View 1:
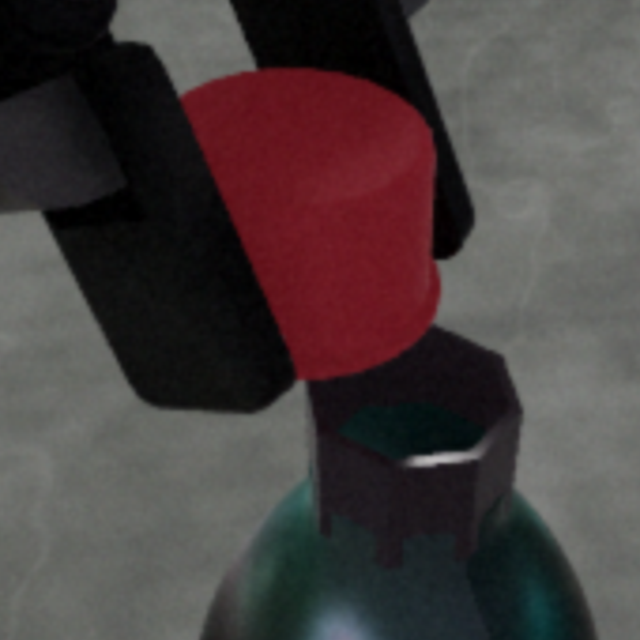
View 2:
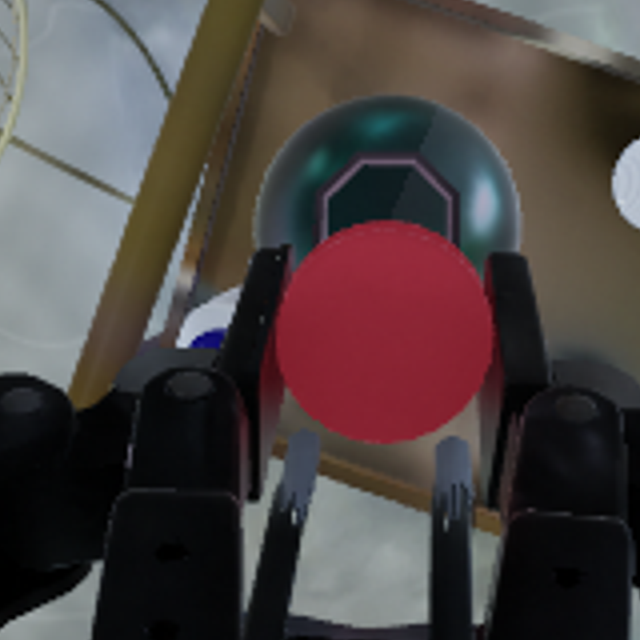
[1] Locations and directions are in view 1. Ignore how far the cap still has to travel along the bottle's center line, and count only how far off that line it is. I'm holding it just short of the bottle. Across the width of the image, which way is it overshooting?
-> To the left.

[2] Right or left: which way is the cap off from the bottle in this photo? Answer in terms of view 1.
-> It's off to the left.

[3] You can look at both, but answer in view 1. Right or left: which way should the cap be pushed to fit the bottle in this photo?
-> It should be pushed to the right.

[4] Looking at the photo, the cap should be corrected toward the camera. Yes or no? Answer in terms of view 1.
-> Yes

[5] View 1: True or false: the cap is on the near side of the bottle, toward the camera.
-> False

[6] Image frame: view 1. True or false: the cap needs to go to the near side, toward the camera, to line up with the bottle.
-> True
